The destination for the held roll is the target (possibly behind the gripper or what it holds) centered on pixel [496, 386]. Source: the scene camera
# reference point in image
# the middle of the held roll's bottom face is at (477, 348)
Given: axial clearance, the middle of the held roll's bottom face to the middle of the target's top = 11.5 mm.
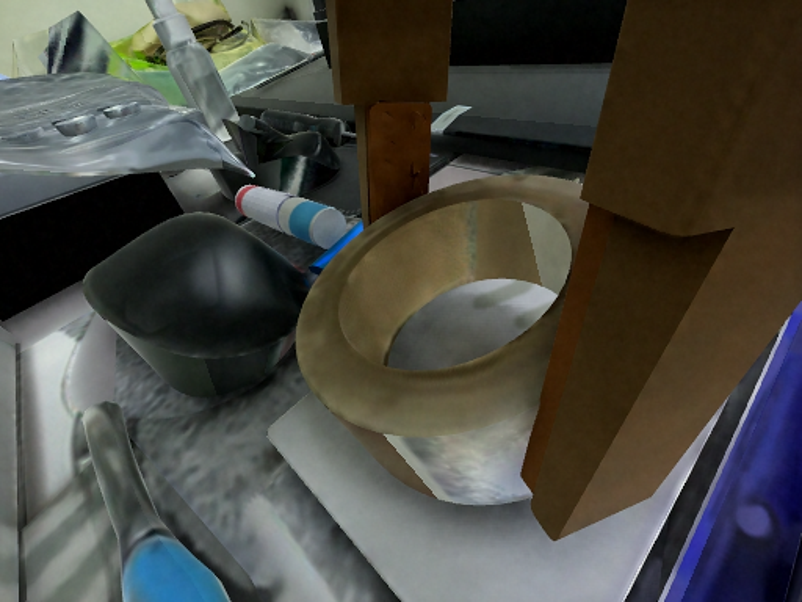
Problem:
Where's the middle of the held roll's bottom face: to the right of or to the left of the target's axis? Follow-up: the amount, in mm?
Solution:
3 mm left

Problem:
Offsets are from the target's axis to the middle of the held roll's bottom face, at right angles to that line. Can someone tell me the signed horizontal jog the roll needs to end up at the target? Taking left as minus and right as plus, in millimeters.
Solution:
+3 mm

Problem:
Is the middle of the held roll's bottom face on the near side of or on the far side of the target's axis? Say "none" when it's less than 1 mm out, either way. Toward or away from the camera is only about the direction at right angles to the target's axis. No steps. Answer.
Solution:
none

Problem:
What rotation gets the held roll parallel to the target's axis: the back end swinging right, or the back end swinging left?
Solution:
right

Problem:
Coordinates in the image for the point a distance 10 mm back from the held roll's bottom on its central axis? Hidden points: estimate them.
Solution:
(461, 311)

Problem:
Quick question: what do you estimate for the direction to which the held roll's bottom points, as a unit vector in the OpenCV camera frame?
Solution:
[0.39, 0.69, 0.61]

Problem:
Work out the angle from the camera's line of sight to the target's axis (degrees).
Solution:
36

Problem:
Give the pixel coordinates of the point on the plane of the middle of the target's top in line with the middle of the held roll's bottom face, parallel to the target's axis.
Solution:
(483, 386)
